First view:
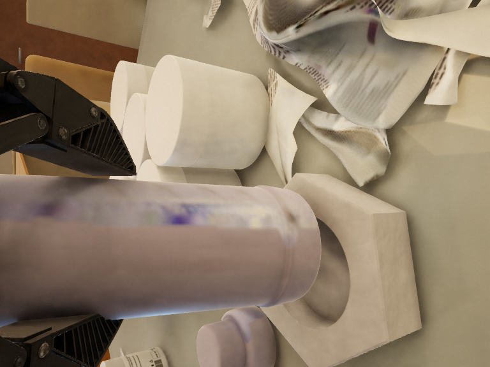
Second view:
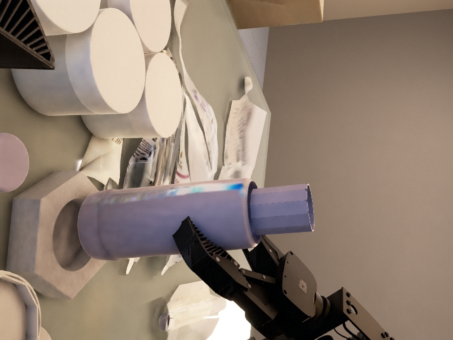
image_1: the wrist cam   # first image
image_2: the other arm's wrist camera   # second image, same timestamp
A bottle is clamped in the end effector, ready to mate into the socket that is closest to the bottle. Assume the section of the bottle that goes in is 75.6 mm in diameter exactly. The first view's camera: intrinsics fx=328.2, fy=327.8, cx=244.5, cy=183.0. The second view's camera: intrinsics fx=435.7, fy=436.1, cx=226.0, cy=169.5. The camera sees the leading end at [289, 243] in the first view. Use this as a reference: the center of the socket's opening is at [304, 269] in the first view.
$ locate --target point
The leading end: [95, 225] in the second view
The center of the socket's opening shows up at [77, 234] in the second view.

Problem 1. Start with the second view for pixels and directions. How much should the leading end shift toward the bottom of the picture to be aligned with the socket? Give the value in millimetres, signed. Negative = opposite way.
10
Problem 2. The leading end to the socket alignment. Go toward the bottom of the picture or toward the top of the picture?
down
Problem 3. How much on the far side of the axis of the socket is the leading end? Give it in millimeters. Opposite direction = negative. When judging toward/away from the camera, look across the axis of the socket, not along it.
15
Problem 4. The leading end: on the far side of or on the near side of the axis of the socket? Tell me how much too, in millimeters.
far side, 15 mm
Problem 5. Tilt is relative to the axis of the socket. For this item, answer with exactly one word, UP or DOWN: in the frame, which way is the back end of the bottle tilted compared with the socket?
UP
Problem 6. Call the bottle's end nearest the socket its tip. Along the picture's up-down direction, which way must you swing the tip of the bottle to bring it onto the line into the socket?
Upward
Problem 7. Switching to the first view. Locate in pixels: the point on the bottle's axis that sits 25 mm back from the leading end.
[257, 244]
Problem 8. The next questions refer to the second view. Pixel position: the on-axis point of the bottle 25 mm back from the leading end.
[116, 224]
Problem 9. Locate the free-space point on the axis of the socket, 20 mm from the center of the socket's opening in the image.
[93, 235]
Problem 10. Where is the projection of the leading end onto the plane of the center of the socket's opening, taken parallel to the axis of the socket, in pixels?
[87, 225]
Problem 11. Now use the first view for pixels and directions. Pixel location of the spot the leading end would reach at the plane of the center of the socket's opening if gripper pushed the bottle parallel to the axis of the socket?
[301, 242]
